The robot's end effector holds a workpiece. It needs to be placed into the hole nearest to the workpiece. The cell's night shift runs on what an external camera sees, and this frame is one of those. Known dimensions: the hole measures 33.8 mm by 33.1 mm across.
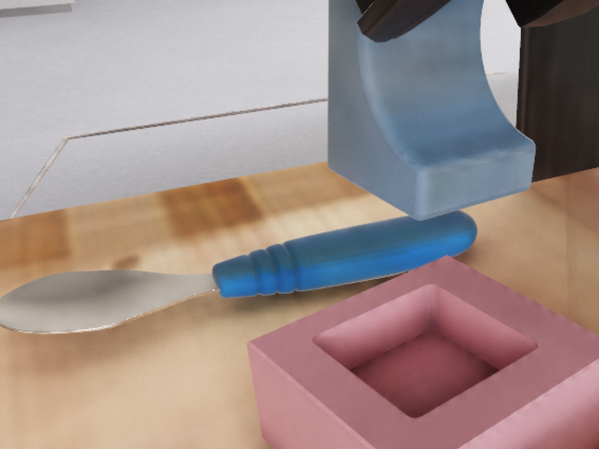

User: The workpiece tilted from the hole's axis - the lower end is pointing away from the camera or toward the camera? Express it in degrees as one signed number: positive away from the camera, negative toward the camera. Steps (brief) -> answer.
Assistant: Lower end at (428, 181)
30 mm back along its center line: (439, 28)
If it were straight, that would be at (424, 28)
The difference has a component of 0.7 px away from the camera
At about 1.22 px/mm, that's 0.7 / 1.22 = 0.6 mm
Its rear end leans asin(0.6 / 30) = 1° that way, so its lower end points toward the camera
Answer: -1

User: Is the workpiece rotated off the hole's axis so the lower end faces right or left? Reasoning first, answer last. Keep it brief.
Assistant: Lower end at (428, 181)
30 mm back along its center line: (439, 28)
If it were straight, that would be at (424, 28)
The difference has a component of 14.8 px right
At about 5.48 px/mm, that's 14.8 / 5.48 = 2.7 mm
Its rear end leans asin(2.7 / 30) = 5° that way, so its lower end points left
Answer: Left

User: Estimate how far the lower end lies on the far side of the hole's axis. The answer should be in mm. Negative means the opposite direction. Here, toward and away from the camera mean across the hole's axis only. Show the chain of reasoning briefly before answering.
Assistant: Lower end at (428, 181), hole at (423, 342)
Gap along the axis ≈ 28.6 mm
Pushed straight in, it lands at (431, 301)
Its miss has a component of 40.3 px away from the camera
Scale that way ≈ 2.64 px/mm
Offset = 40.3 / 2.64 = 15.3 mm
Answer: 15.3

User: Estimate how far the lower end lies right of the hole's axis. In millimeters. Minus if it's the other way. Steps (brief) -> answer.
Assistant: Lower end at (428, 181), hole at (423, 342)
Gap along the axis ≈ 28.6 mm
Pushed straight in, it lands at (431, 301)
Its miss has a component of 8.2 px right
Scale that way ≈ 4.76 px/mm
Offset = 8.2 / 4.76 = 1.7 mm
Answer: 1.7

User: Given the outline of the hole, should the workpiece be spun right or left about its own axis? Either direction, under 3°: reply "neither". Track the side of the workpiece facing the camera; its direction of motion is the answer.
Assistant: neither
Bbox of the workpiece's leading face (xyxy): [324, 146, 532, 225]
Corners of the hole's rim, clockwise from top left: (308, 338), (431, 282), (541, 346), (413, 420)
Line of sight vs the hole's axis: 55°
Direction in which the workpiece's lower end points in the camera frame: [-0.08, 0.88, 0.46]
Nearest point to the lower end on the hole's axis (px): (420, 214)
